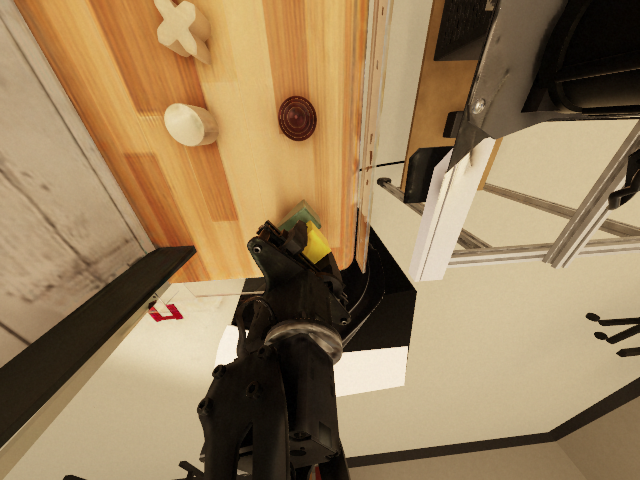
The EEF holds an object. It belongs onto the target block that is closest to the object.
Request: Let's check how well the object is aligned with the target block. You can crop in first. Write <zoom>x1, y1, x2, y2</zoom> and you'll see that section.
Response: <zoom>200, 140, 380, 320</zoom>
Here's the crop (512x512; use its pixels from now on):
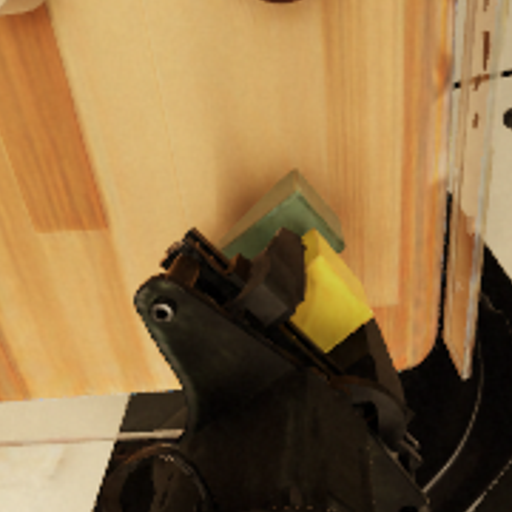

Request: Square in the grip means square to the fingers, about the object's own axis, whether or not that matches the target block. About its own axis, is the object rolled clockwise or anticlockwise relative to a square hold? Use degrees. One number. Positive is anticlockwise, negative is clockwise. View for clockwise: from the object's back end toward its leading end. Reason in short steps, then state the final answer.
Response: Across its leading end, its midline runs from (278, 302) to (338, 255)
Square in the fingers, that would run from (279, 303) to (337, 254)
So it's rolled about 2° clockwise
Final answer: -2

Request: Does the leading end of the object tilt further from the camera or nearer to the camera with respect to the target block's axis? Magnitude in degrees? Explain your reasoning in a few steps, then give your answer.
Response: If it were straight, the object would be seen about 30° from end-on
It's seen about 23° from end-on
Its back end leans 30 - 23 = 7° nearer to the camera, so its leading end points further from the camera
Final answer: 7° further

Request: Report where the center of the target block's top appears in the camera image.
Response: (259, 269)

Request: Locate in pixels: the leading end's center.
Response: (307, 278)

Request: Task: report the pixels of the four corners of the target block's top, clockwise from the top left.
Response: (171, 289), (296, 190), (348, 248), (226, 337)

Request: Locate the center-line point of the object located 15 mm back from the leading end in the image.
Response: (312, 295)

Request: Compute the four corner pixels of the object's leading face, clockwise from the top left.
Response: (252, 275), (313, 226), (361, 282), (302, 327)

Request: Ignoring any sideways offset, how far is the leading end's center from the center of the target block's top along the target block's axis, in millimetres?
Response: 3.6 mm

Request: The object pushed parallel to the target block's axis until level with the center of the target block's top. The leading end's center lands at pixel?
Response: (307, 274)

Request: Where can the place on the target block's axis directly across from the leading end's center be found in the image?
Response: (258, 273)
